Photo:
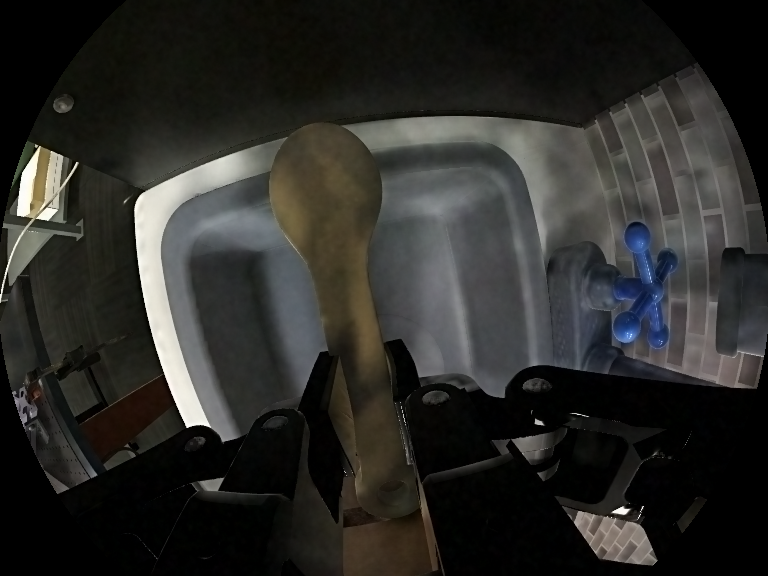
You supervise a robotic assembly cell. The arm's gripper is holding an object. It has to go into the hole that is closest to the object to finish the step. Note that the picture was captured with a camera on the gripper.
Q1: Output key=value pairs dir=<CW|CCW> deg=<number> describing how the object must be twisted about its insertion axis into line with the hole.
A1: dir=CW deg=4.1

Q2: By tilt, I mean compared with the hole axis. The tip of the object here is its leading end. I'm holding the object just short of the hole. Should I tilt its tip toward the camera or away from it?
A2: Away from the camera.

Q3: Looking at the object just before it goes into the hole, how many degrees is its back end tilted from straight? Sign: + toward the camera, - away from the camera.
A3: -7.8°

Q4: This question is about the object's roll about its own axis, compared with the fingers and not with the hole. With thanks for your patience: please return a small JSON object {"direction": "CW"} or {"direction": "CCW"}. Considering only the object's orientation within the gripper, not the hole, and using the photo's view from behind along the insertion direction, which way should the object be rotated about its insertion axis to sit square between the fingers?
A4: {"direction": "CW"}

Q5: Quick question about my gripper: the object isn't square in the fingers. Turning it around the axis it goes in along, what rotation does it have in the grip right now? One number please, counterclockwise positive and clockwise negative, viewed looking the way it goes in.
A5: 6.0°

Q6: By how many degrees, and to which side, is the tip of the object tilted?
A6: 3.1° to the left

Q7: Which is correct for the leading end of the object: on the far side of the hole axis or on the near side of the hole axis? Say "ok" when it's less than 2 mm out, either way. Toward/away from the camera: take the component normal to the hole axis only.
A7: Near side

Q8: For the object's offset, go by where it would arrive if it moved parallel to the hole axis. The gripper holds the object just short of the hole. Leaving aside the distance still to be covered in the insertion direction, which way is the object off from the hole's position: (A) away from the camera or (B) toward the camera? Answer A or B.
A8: B

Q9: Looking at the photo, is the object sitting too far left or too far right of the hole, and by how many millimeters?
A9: Too far right, 14 mm

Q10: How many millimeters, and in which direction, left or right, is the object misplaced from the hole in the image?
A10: 14 mm, right
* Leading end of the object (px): (399, 510)
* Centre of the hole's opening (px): (364, 515)
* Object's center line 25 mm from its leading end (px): (386, 466)
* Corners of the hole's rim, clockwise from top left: (332, 510), (395, 499), (399, 517), (332, 529)
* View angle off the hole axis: 39.8 deg
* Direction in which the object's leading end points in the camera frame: [0.21, 0.98, -0.07]
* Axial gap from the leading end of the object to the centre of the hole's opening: 2 mm
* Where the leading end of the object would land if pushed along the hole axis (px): (400, 513)
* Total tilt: 8.4 deg
